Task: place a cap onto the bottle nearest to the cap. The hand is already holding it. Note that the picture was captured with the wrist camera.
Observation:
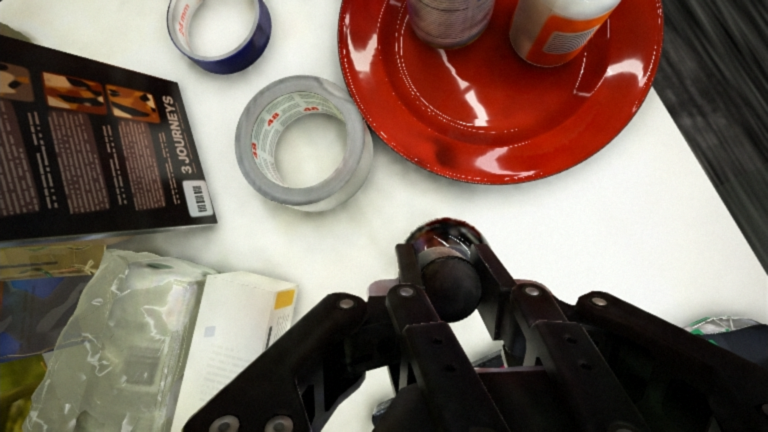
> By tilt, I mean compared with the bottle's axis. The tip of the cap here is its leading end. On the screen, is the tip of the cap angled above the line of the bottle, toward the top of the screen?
Yes

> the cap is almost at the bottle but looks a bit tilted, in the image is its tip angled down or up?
its tip is angled up.

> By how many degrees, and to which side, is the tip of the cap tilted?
9° to the left

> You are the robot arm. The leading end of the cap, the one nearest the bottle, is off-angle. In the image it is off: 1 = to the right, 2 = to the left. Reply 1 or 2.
2

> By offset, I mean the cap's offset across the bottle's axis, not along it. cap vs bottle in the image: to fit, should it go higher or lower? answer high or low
high

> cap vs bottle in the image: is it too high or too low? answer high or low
low

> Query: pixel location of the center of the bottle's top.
(450, 267)

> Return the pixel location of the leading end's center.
(438, 277)

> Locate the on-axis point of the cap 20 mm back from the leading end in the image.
(449, 290)

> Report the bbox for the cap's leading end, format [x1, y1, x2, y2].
[407, 246, 469, 307]

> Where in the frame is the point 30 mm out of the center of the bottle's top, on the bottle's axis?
(454, 270)

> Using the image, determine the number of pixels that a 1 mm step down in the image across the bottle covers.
2.0

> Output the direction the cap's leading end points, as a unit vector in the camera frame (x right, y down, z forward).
[-0.06, -0.09, 0.99]

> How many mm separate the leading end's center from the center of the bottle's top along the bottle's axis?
Can't tell exactly from nearly end-on: probably 32 to 54 mm. A look from the side would settle it.

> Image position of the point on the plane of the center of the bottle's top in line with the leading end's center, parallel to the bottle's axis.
(436, 272)
